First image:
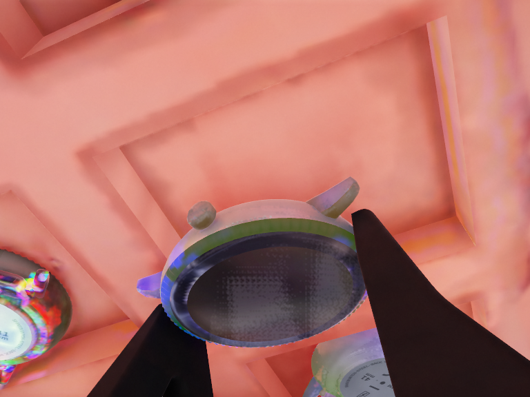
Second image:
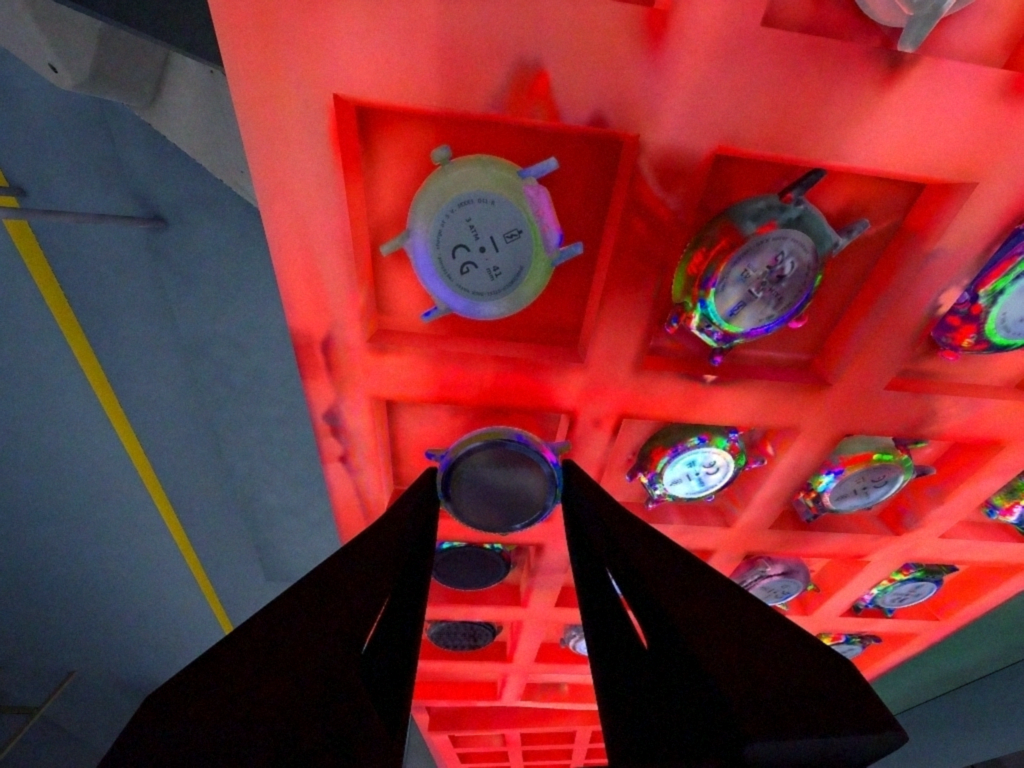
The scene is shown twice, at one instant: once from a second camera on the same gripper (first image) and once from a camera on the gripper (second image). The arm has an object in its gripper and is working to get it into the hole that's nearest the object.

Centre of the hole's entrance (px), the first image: (304,205)
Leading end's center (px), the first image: (264,255)
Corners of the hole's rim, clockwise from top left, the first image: (87,156), (447,13), (478,244), (215,324)
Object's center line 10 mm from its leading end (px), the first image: (270,295)
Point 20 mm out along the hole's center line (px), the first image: (318,274)
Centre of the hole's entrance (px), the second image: (469,466)
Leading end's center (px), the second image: (500,469)
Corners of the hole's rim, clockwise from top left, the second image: (370,397), (571,413), (545,518), (385,509)
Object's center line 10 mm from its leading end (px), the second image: (499,488)
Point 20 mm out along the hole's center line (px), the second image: (463,510)
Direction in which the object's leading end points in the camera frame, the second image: [-0.02, -0.38, 0.92]
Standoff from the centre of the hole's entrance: 6 mm
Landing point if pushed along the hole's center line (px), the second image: (500,458)
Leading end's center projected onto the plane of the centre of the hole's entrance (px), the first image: (263,238)
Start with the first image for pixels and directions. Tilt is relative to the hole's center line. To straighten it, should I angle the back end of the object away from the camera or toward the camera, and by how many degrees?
Toward the camera, 8 degrees
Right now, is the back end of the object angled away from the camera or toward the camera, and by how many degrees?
Away from the camera, 8 degrees
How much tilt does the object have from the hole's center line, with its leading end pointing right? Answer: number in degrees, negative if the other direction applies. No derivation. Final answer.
-3
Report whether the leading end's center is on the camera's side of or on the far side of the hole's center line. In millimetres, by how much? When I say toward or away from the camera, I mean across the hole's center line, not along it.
8 mm to the far side
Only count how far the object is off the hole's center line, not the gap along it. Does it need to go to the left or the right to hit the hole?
right
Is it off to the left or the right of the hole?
left
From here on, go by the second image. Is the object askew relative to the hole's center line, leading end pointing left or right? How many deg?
1° right
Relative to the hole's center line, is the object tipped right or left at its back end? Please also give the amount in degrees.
1° left
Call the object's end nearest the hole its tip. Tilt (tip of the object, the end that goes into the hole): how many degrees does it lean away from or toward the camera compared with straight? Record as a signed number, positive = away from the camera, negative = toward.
8°
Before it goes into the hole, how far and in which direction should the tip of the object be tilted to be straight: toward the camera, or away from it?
8° toward the camera
